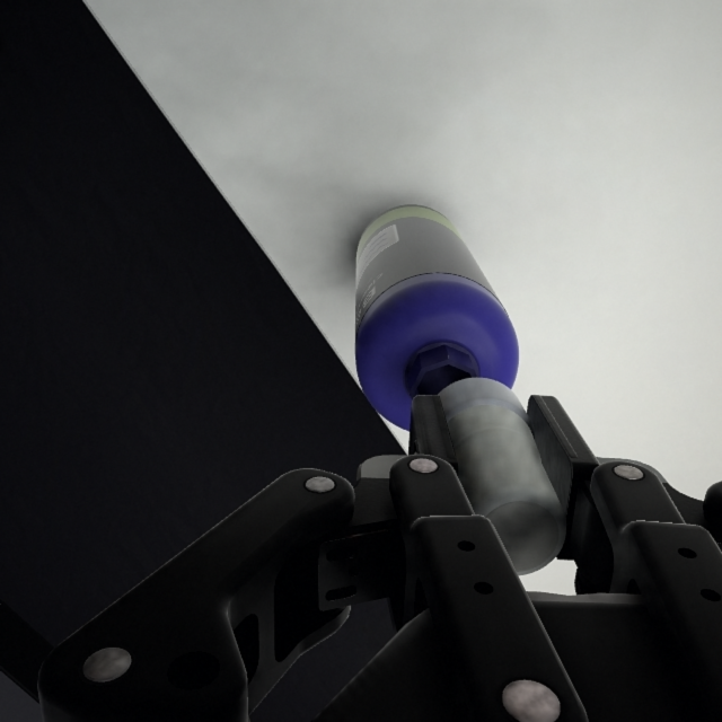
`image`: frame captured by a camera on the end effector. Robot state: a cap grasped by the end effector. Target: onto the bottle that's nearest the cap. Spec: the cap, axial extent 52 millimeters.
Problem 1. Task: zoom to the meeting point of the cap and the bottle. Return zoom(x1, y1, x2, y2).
zoom(350, 270, 680, 600)
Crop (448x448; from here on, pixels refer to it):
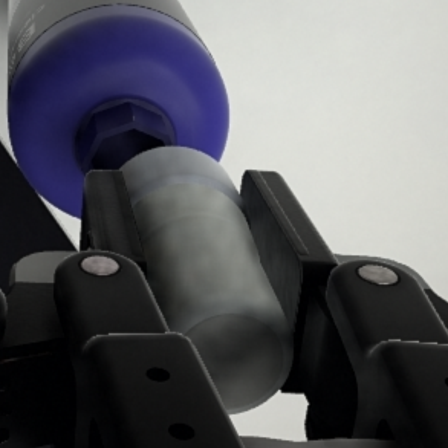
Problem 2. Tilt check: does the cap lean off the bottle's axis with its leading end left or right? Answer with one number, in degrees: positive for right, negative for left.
-1
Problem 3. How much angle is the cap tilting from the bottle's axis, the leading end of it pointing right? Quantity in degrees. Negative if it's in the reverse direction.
-1
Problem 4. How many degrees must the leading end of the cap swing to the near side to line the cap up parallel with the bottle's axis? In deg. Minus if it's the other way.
3
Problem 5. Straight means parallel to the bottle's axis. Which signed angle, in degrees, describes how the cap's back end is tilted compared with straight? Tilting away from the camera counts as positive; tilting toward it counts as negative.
-3°
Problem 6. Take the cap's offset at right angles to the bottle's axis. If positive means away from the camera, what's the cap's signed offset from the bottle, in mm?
+3 mm
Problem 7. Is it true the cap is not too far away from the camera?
No
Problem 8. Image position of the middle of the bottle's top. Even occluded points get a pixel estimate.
(130, 166)
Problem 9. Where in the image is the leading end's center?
(168, 208)
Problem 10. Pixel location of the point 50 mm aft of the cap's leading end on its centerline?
(225, 357)
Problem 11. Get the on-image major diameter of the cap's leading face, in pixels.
136 px
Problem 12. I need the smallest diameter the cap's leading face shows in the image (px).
122 px
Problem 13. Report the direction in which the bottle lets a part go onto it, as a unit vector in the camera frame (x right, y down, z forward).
[0.00, -0.38, 0.93]
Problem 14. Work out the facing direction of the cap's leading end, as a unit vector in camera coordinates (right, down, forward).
[0.00, -0.32, 0.95]
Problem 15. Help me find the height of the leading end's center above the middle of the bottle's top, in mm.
15 mm
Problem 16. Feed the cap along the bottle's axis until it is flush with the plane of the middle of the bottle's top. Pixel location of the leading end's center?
(157, 172)
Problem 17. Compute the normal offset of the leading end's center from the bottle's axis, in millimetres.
6 mm
